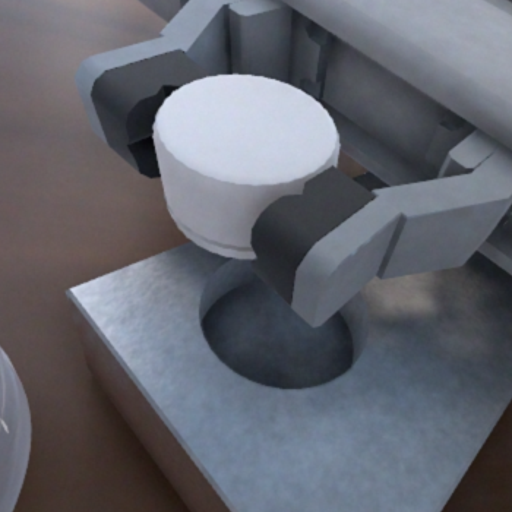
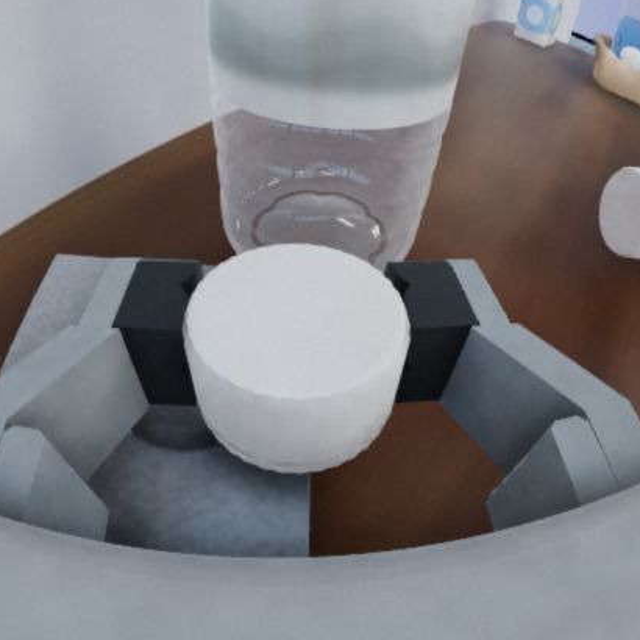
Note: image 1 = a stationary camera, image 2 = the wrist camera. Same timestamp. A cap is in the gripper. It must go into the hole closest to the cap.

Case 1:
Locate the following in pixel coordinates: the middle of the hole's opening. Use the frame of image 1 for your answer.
(289, 309)
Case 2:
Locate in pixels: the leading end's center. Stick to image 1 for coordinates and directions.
(252, 197)
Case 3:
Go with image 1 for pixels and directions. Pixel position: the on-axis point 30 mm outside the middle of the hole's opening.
(329, 188)
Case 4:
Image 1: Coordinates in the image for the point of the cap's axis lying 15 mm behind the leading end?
(251, 138)
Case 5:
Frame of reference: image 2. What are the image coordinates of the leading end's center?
(295, 387)
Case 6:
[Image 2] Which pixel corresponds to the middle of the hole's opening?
(185, 370)
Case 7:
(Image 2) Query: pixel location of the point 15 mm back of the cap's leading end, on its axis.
(296, 323)
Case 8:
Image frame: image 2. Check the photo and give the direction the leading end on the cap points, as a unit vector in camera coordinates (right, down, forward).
[-0.05, 0.82, 0.57]
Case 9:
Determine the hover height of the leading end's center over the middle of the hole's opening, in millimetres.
9.3 mm
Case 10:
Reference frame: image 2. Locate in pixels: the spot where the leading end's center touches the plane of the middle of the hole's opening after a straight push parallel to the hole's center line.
(294, 409)
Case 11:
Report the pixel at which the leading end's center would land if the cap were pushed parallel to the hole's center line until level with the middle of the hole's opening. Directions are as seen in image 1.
(246, 230)
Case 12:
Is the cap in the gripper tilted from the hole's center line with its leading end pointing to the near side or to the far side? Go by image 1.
Far side
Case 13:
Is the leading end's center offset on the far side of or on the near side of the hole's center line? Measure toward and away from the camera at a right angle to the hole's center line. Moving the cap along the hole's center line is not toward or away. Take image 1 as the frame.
Far side
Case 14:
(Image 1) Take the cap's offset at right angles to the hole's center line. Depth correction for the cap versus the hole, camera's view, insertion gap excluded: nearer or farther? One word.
nearer
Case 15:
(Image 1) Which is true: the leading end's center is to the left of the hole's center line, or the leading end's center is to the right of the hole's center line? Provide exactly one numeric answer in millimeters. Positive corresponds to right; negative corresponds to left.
-11.9
